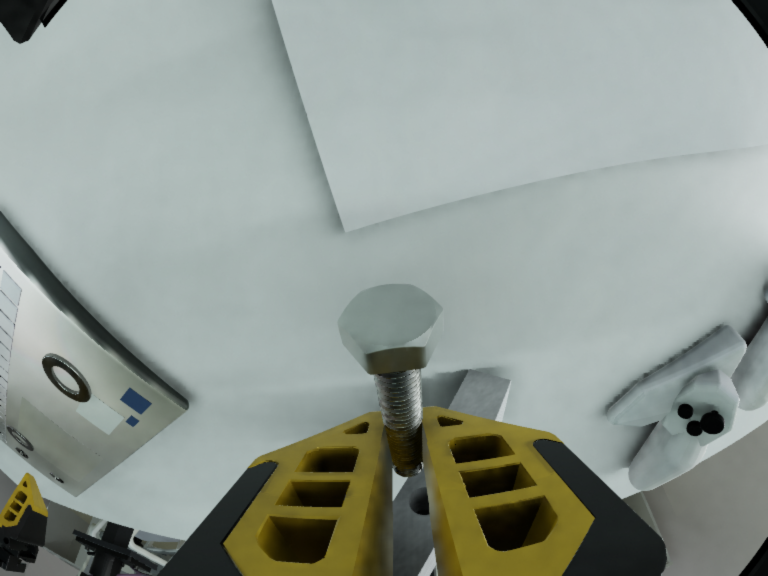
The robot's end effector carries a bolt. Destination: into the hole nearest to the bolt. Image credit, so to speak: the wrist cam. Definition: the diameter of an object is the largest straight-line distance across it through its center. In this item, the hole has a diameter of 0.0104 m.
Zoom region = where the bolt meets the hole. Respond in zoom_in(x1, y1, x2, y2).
zoom_in(330, 360, 520, 550)
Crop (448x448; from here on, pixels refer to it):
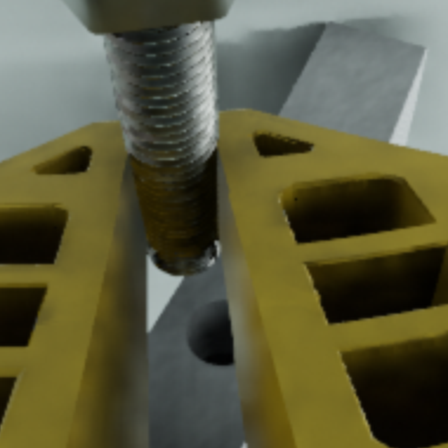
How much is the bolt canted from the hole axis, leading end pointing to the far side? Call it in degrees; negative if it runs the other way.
7
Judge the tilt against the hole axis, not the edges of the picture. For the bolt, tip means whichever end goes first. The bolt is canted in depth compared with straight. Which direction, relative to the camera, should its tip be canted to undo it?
Toward the camera
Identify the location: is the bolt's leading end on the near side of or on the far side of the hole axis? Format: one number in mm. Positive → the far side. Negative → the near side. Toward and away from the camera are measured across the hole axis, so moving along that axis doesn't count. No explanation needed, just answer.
5
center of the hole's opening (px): (223, 332)
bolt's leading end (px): (184, 247)
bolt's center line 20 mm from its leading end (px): (176, 174)
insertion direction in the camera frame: [0.09, 0.85, 0.51]
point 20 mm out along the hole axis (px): (223, 265)
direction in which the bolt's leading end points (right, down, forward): [0.10, 0.79, 0.61]
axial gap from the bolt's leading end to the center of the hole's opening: 16 mm
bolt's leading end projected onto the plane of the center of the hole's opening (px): (188, 301)
